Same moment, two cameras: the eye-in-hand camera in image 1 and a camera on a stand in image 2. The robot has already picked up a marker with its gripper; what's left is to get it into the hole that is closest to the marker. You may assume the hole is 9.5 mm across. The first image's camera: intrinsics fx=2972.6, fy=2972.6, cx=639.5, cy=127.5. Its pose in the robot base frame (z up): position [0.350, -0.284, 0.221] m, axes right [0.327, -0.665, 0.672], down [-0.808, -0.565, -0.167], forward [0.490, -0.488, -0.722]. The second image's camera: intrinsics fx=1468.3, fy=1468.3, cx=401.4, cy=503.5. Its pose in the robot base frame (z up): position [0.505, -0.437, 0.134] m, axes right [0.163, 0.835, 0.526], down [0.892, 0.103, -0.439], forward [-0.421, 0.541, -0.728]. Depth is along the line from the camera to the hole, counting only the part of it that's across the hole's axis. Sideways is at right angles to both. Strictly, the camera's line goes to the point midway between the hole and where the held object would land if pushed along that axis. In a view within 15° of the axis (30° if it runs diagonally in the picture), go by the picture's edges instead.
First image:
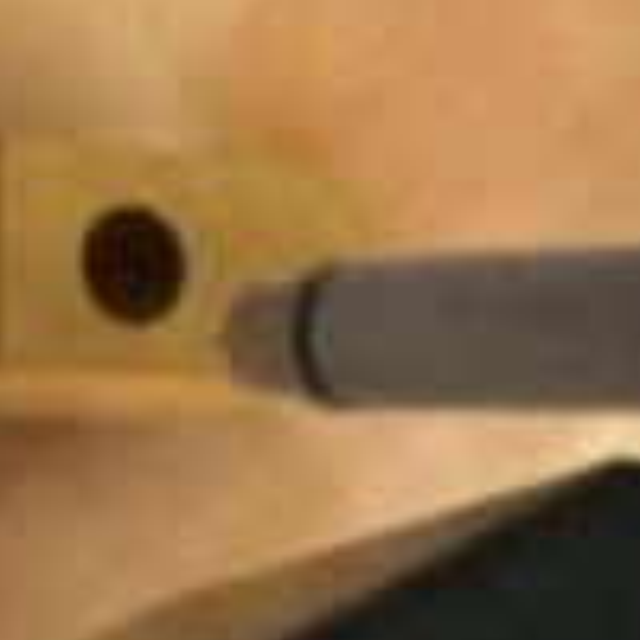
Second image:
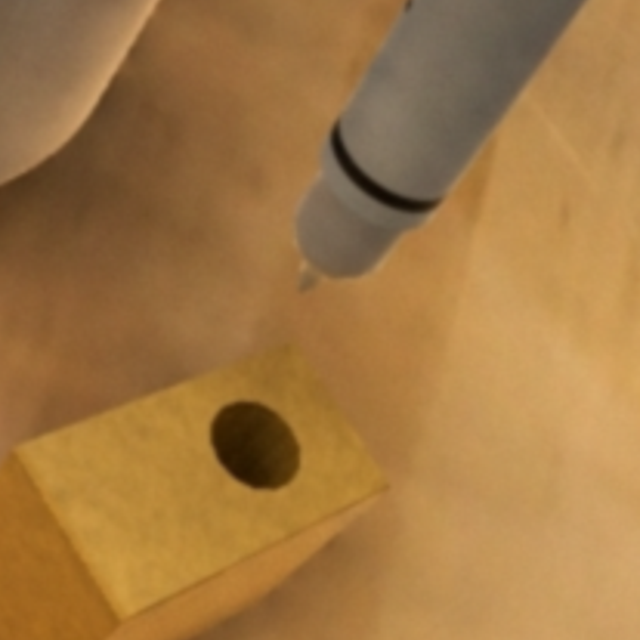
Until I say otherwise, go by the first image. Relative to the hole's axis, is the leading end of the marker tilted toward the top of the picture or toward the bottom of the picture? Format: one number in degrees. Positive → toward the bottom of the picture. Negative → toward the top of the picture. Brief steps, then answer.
Leading end at (210, 343)
30 mm back along its center line: (484, 328)
If it were straight, that would be at (473, 289)
The difference has a component of 40.3 px toward the bottom of the picture
At about 15.49 px/mm, that's 40.3 / 15.49 = 2.6 mm
Its tail end leans asin(2.6 / 30) = 5° that way, so its leading end points toward the top of the picture
=> -5

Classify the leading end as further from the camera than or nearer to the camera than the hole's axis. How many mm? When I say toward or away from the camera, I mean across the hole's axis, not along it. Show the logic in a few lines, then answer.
The first image: leading end at (210, 343), hole at (133, 265)
The second image: leading end at (302, 289), hole at (256, 445)
Let g be the gap along the axis, d the offset away from the first image's camera, and s the offset downward in the first image
s ≈ 6.8 mm
In the first image it looks 3.9 mm out along the axis: 0.56 g + 0.83 d - 0.02 s = 3.9
In the second image it looks 12.6 mm out along the axis: 0.65 g - 0.76 d + 0.04 s = 12.6
Solving: g = 13.8 mm, d = -4.4 mm
=> 4.4 mm nearer

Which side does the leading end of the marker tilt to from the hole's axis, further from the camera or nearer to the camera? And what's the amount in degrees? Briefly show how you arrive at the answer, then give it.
If it were straight, the marker would be seen about 35° from end-on
It's seen about 36° from end-on
Its tail end leans 36 - 35 = 1° further from the camera, so its leading end points nearer to the camera
=> 1° nearer
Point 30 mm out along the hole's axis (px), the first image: (372, 207)
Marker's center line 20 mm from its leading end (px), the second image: (407, 134)
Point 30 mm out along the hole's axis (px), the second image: (430, 265)
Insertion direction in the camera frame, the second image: [-0.53, 0.44, 0.73]
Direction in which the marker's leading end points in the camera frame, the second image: [-0.46, 0.50, 0.74]
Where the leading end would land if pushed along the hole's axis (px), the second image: (232, 369)
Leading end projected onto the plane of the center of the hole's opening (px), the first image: (105, 364)

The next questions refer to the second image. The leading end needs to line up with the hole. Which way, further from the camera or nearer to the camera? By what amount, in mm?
4.9 mm nearer

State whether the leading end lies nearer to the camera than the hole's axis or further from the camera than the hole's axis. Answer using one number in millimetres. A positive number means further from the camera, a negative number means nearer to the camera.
4.9
